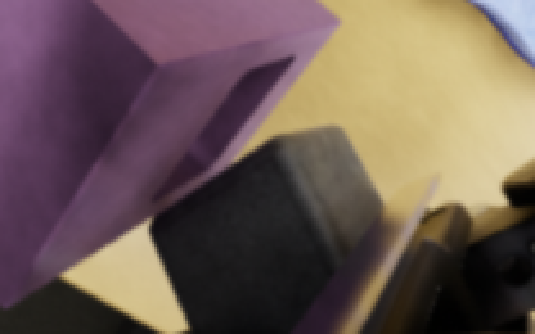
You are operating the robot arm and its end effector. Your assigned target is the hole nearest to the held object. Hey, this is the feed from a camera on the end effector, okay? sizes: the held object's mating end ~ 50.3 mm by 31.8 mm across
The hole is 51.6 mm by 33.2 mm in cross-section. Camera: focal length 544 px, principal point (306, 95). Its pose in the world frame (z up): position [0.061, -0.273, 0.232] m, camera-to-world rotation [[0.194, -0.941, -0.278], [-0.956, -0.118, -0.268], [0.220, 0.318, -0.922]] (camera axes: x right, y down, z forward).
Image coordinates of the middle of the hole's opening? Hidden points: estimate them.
(225, 127)
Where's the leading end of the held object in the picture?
(241, 168)
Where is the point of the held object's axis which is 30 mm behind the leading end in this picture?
(294, 277)
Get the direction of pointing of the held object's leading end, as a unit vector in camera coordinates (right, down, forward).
[-0.46, -0.86, 0.21]
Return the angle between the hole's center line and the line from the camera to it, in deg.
77 degrees
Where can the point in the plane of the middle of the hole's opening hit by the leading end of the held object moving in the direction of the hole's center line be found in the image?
(204, 132)
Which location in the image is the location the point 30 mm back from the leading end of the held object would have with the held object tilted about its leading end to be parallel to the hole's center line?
(327, 252)
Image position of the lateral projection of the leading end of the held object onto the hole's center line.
(259, 160)
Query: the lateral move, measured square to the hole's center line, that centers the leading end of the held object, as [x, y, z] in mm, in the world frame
[-2.9, -6.9, -12.1]
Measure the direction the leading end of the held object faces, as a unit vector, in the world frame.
[0.67, 0.48, -0.57]
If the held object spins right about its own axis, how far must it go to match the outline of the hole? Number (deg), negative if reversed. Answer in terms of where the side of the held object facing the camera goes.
0
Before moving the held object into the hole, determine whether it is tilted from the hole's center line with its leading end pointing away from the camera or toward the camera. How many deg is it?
away, 1 degree
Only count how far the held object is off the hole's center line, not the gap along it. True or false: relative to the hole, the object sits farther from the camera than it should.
False
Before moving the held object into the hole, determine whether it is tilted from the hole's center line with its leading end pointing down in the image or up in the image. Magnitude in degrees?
up, 19 degrees
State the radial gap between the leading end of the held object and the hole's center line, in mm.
14.2 mm
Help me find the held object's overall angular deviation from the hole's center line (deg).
19 degrees
